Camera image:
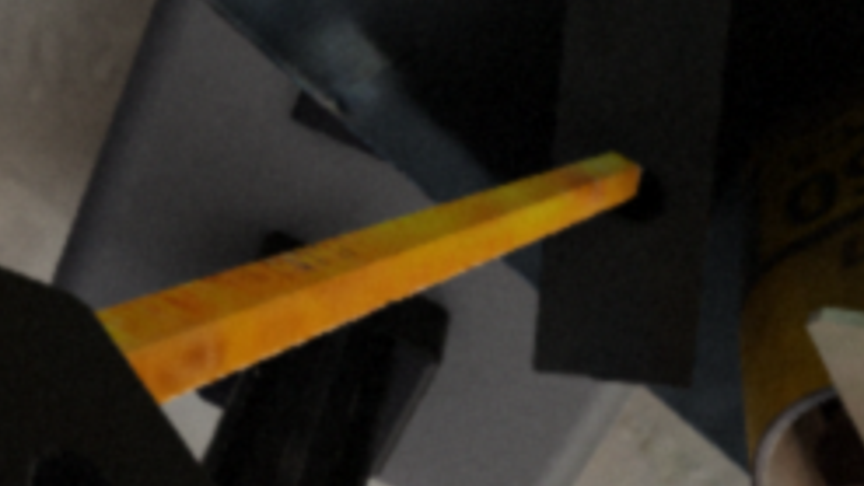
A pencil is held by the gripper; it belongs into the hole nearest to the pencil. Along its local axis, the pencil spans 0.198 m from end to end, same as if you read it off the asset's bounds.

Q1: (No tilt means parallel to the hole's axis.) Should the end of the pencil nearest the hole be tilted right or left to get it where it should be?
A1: left
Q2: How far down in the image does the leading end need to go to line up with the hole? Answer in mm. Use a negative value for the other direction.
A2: 4.6
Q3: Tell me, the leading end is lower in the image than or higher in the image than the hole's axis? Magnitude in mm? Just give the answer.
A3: Higher, 4.6 mm
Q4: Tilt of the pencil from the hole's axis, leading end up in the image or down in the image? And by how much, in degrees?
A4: Up, 3°
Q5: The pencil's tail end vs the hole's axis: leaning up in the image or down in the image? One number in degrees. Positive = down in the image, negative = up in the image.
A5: 3
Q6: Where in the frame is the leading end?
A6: (637, 169)
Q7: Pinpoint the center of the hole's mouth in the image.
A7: (632, 197)
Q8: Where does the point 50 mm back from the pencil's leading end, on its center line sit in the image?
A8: (548, 202)
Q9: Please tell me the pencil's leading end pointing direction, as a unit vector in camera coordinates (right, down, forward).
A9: [0.56, -0.11, 0.82]
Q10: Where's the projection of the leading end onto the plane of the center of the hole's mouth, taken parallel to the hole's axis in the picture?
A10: (637, 169)
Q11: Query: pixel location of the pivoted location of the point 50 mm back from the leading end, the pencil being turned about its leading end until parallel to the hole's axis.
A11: (637, 183)
